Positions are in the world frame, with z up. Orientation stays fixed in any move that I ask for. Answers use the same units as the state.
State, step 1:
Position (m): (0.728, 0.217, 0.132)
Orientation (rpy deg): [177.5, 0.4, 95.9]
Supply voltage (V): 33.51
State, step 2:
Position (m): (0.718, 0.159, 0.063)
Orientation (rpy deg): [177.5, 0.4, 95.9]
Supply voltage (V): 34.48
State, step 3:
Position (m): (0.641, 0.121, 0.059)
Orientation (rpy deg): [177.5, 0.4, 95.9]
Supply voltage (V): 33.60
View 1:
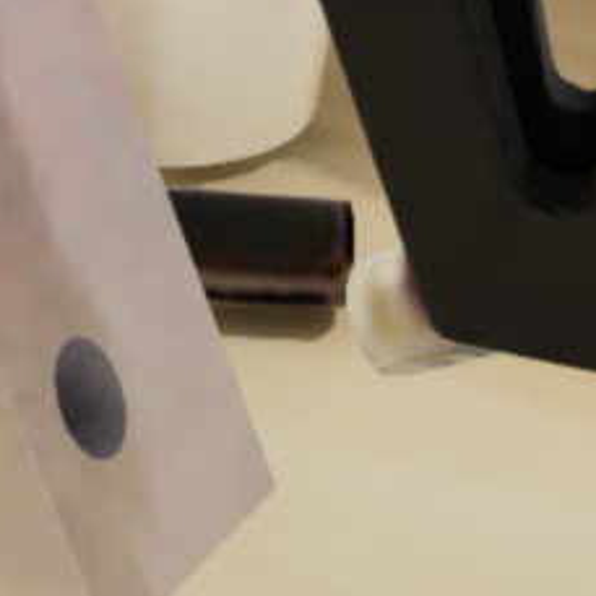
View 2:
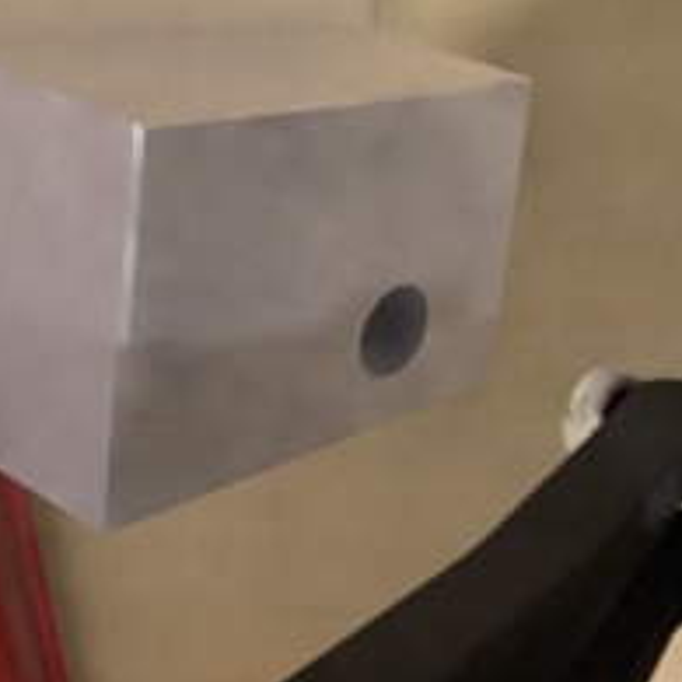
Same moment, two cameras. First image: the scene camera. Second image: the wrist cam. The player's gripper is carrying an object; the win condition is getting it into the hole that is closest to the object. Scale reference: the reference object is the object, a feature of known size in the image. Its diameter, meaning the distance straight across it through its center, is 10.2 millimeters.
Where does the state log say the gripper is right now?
(0.641, 0.121, 0.059)
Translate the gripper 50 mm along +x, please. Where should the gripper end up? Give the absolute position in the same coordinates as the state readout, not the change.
(0.691, 0.121, 0.059)
